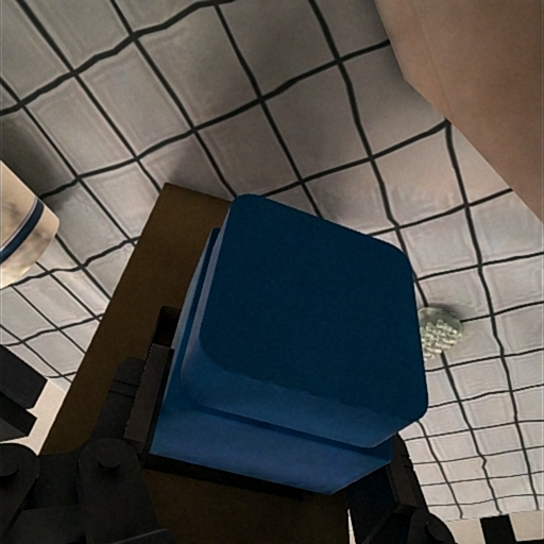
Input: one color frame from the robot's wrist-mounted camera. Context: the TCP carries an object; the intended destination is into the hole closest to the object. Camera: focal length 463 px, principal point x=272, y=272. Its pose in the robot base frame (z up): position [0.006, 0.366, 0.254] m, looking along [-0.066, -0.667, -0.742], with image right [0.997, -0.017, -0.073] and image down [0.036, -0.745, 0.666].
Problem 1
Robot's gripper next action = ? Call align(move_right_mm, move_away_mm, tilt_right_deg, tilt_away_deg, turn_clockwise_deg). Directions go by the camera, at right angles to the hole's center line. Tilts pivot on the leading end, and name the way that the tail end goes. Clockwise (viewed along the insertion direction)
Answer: align(-7.0, 0.8, -6, 5, 0)
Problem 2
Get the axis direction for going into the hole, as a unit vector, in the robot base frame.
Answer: [-0.30, -0.95, 0.00]
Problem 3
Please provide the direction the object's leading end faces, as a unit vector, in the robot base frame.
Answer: [-0.38, -0.92, -0.12]
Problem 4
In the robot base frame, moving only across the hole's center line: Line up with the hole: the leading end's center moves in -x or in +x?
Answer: -x
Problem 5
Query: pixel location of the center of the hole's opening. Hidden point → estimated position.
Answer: x=228, y=392
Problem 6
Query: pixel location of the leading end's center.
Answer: x=254, y=383
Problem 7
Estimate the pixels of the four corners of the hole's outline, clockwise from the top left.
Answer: x=162, y=304, x=314, y=343, x=313, y=502, x=107, y=461
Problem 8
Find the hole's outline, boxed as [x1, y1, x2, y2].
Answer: [107, 304, 314, 502]
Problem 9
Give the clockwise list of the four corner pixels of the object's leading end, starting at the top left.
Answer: x=188, y=287, x=335, y=334, x=332, y=496, x=140, y=451
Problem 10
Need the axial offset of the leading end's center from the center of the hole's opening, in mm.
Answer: 13.0 mm
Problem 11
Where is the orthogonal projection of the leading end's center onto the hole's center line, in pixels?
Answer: x=237, y=372
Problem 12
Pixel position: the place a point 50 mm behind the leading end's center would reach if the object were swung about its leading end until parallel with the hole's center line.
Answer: x=300, y=288
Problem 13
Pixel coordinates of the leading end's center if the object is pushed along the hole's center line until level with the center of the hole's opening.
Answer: x=245, y=401
